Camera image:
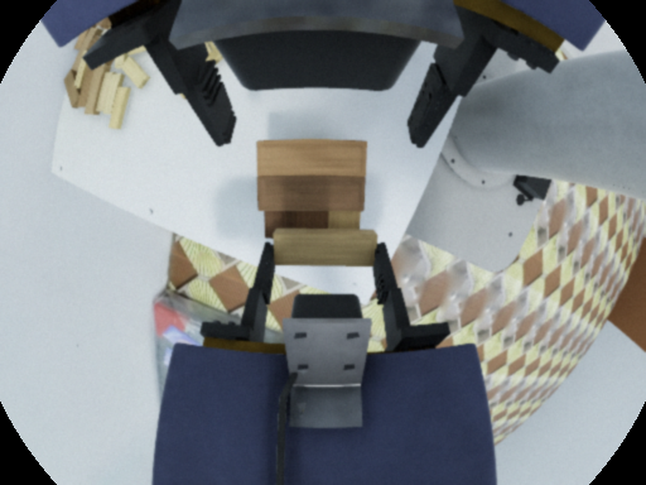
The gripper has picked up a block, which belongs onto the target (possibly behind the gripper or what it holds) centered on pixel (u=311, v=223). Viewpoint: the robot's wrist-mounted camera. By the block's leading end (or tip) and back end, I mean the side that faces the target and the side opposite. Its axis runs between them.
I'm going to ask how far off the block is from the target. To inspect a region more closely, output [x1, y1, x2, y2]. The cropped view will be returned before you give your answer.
[240, 190, 390, 340]
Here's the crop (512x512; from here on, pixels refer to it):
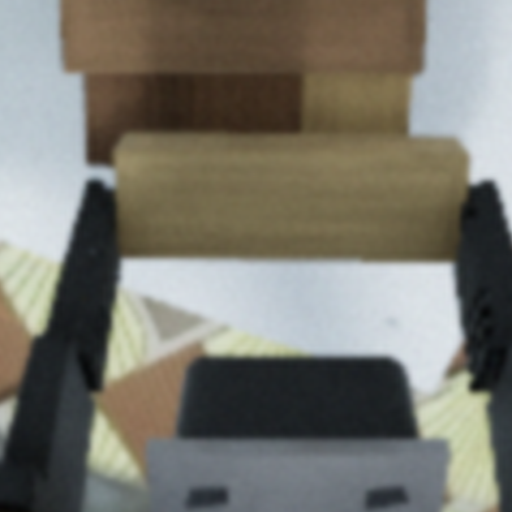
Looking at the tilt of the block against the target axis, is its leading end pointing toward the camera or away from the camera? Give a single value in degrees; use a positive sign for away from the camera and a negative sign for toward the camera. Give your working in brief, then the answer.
If it were straight, the block would be seen about 19° from end-on
It's seen about 19° from end-on
Its back end leans 19 - 19 = 0°
Final answer: 0
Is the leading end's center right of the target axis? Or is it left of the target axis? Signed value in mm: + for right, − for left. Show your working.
Leading end at (291, 185), target at (246, 115)
Gap along the axis ≈ 2.7 mm
Pushed straight on, it lands at (291, 181)
Its miss has a component of 46.5 px right
Scale that way ≈ 4.98 px/mm
Offset = 46.5 / 4.98 = 9.3 mm
Final answer: 9.3
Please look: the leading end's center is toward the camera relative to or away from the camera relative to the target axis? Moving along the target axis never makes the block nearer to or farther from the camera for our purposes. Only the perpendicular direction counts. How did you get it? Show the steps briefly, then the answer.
Leading end at (291, 185), target at (246, 115)
Gap along the axis ≈ 2.7 mm
Pushed straight on, it lands at (291, 181)
Its miss has a component of 65.2 px away from the camera
Scale that way ≈ 4.77 px/mm
Offset = 65.2 / 4.77 = 13.7 mm
Final answer: away
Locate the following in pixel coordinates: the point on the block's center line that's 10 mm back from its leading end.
(291, 203)
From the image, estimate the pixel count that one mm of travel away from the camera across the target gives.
4.9
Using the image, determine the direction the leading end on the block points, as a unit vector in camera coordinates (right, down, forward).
[0.00, -0.33, 0.95]
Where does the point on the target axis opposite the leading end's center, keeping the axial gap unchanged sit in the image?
(245, 118)
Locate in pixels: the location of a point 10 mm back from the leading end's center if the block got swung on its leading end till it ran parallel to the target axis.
(292, 202)
